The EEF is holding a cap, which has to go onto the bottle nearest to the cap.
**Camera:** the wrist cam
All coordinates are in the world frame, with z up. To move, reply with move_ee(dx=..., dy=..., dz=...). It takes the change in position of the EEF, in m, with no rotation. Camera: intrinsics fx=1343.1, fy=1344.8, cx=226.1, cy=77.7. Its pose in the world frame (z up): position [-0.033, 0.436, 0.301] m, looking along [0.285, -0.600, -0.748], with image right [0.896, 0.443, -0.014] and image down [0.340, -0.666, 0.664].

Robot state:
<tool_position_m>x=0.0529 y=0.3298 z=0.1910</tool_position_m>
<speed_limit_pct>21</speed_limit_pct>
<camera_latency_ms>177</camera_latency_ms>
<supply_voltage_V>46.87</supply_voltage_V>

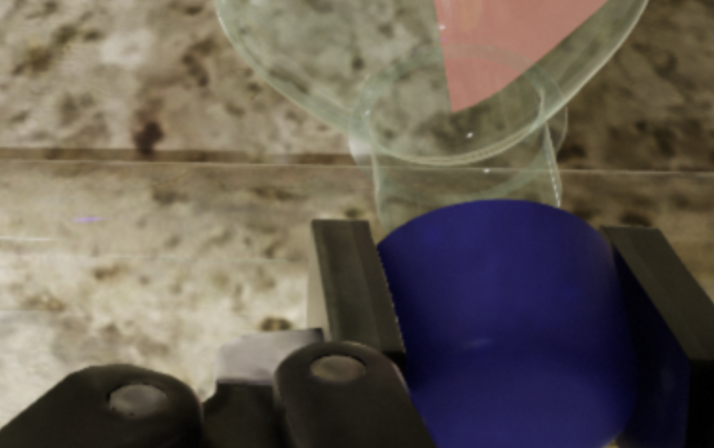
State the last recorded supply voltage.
46.87 V

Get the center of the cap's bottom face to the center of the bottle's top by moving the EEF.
move_ee(dx=0.0049, dy=-0.0064, dz=-0.0211)

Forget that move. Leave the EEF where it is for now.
move_ee(dx=0.0000, dy=0.0000, dz=0.0000)
